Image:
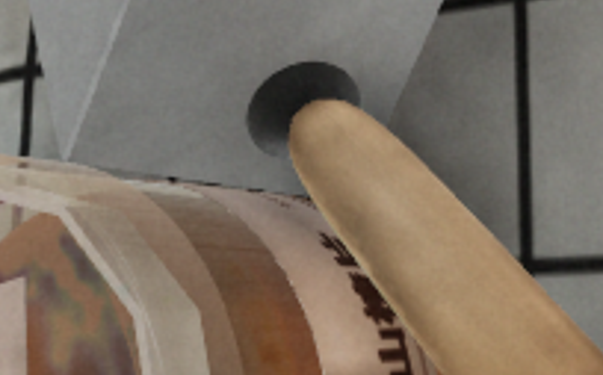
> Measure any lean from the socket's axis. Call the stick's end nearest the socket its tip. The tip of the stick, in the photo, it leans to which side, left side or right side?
left

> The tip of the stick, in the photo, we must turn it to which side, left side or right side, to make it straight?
right

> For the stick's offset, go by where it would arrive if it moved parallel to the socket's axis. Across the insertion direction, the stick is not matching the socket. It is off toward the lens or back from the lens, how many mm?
Toward the lens, 0.8 mm.

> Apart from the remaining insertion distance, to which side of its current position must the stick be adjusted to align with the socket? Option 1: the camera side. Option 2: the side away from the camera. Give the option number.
2

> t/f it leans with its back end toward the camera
false
